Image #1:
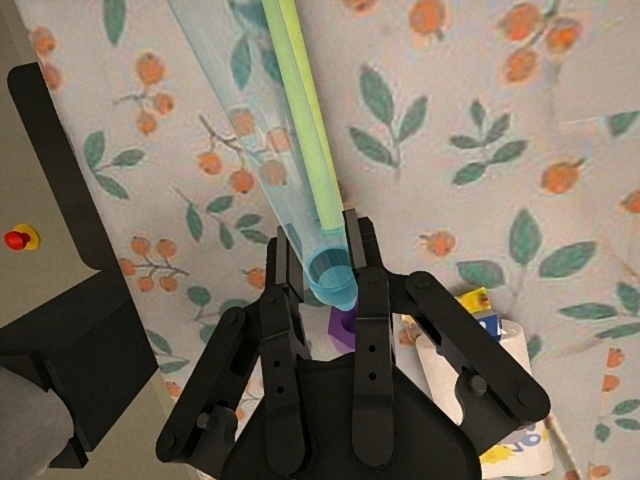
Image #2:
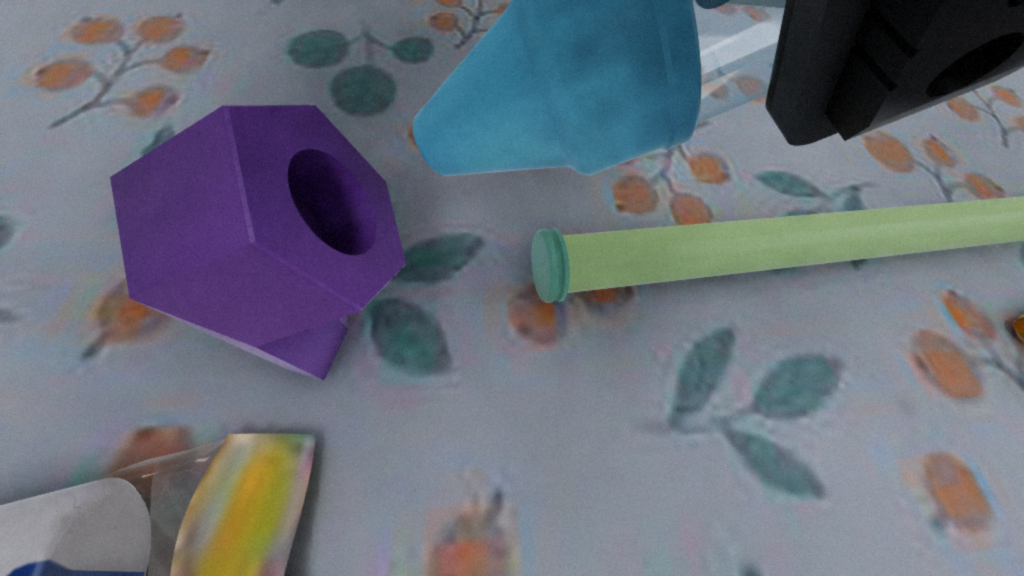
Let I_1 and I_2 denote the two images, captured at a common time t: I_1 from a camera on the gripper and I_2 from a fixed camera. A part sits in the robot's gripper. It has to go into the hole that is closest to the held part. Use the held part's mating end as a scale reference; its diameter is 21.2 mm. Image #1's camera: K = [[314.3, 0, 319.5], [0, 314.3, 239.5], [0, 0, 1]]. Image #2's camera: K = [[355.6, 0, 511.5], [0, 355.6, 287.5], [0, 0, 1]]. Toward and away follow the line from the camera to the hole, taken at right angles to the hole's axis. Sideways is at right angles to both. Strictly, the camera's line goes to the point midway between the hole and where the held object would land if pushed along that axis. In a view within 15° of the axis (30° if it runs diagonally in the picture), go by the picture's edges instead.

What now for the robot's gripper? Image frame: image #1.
Shift the part 3 mm right. Then slide it straight in.
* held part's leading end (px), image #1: [346, 303]
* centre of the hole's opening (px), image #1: [355, 318]
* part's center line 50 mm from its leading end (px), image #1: [328, 258]
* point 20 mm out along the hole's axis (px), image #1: [350, 304]
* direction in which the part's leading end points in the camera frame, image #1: [0.26, 0.65, 0.71]
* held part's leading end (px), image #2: [428, 148]
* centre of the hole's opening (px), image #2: [338, 203]
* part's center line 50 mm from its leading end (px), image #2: [713, 7]
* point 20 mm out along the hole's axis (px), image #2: [420, 165]
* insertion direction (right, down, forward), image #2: [-0.91, 0.29, 0.28]
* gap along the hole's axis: 22 mm
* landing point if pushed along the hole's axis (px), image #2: [336, 191]
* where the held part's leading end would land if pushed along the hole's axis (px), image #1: [352, 320]
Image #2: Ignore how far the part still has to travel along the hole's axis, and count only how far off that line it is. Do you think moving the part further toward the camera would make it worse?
No
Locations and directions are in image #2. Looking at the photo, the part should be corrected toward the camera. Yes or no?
Yes
